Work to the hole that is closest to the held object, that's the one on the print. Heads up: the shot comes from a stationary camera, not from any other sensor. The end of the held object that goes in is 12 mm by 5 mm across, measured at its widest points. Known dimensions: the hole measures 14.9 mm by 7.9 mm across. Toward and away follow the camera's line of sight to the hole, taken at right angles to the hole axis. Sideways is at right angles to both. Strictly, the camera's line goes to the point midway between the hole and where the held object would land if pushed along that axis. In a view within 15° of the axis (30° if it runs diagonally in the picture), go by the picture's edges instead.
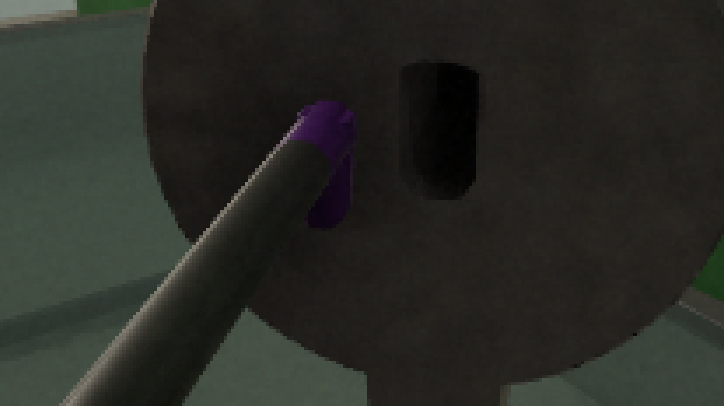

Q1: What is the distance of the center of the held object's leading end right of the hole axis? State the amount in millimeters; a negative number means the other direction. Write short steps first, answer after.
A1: Leading end at (332, 156), hole at (438, 132)
Gap along the axis ≈ 6.3 mm
Pushed straight in, it lands at (348, 133)
Its miss has a component of 77.4 px left
Scale that way ≈ 9.88 px/mm
Offset = 77.4 / 9.88 = 7.8 mm
=> -7.8

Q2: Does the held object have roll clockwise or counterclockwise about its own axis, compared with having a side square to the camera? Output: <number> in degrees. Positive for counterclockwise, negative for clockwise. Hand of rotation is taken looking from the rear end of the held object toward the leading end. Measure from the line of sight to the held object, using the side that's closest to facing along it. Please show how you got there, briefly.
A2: Across its leading end, its midline runs from (306, 153) to (357, 160)
Square to the camera, that would run from (310, 142) to (353, 171)
So it's rolled about 29° counterclockwise
=> +29

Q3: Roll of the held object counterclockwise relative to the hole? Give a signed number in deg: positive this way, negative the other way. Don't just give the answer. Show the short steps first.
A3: Across its leading end, its midline runs from (306, 153) to (357, 160)
Matched to the hole, that would run from (306, 154) to (357, 158)
So it's rolled about 3° clockwise
=> -3

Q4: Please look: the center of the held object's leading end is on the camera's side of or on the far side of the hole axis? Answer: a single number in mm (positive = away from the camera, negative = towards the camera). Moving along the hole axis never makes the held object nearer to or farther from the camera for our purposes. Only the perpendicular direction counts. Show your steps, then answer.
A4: Leading end at (332, 156), hole at (438, 132)
Gap along the axis ≈ 6.3 mm
Pushed straight in, it lands at (348, 133)
Its miss has a component of 44.8 px away from the camera
Scale that way ≈ 8.96 px/mm
Offset = 44.8 / 8.96 = 5.0 mm
=> +5.0

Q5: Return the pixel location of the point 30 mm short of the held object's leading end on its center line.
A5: (215, 325)

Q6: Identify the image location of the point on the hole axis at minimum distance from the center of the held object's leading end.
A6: (427, 156)
